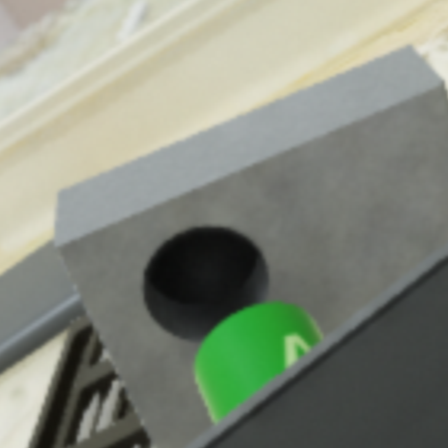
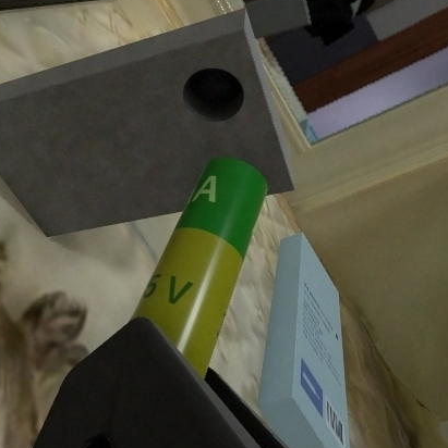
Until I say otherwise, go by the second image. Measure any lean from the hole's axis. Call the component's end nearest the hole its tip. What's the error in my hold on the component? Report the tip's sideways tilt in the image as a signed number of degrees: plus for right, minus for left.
14°

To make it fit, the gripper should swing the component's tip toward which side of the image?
Left

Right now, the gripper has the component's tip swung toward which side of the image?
Right

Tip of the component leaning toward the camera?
Yes

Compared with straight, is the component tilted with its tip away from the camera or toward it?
It's tilted with its tip toward the camera.

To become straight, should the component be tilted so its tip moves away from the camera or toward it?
It should be tilted so its tip moves away from the camera.

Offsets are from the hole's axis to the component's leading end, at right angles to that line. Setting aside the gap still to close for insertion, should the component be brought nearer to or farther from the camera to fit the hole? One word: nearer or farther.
nearer

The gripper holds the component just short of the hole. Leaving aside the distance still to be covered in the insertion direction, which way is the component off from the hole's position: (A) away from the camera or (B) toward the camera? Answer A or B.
A

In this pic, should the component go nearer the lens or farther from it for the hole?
Nearer

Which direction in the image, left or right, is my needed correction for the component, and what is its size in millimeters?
Left, 8 mm

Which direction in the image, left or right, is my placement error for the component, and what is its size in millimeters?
Right, 8 mm
